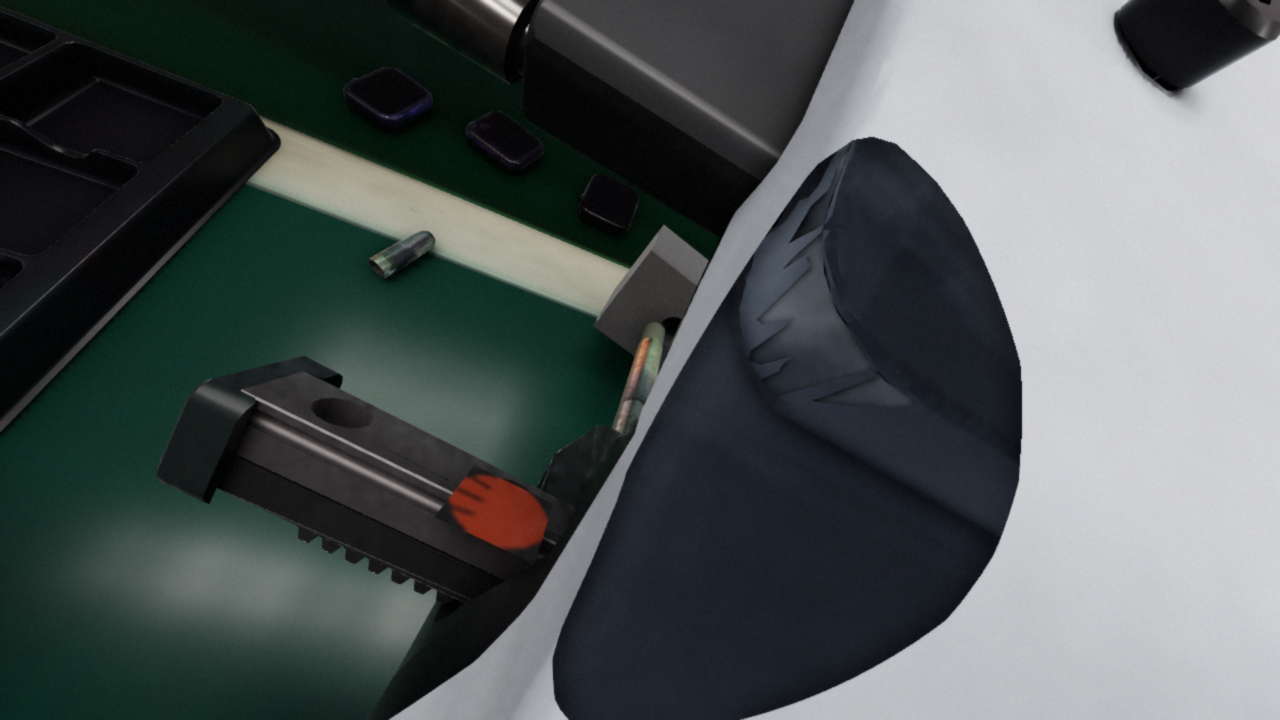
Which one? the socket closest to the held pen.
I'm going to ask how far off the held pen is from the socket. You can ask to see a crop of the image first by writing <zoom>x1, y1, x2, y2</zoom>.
<zoom>600, 270, 710, 380</zoom>
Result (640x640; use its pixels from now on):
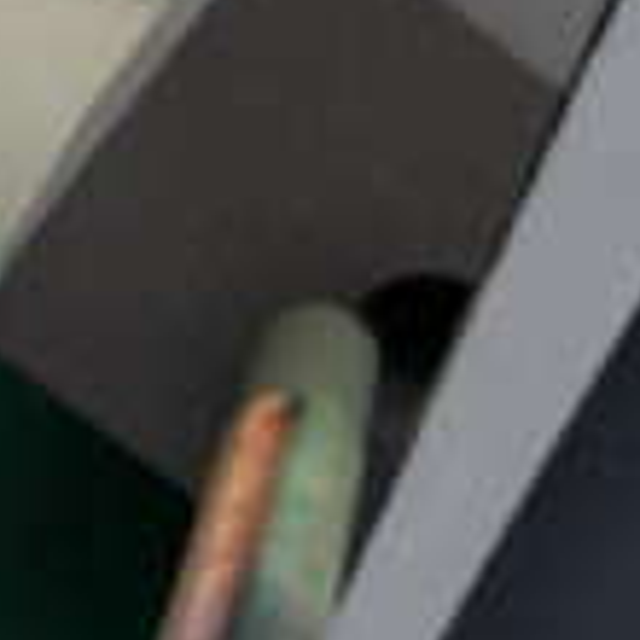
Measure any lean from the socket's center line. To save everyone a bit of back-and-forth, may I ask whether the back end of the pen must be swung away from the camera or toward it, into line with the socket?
Toward
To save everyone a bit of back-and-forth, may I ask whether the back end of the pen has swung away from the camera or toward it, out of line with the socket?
Away
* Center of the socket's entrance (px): (430,363)
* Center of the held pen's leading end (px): (320,352)
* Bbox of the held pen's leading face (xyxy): [260, 296, 380, 406]
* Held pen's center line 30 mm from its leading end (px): (271,537)
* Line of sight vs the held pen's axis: 26 degrees
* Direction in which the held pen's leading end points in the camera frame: [0.14, -0.49, 0.86]
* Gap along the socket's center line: 3.6 mm
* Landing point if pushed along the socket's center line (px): (325,334)
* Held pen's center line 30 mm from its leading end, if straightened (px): (272,526)
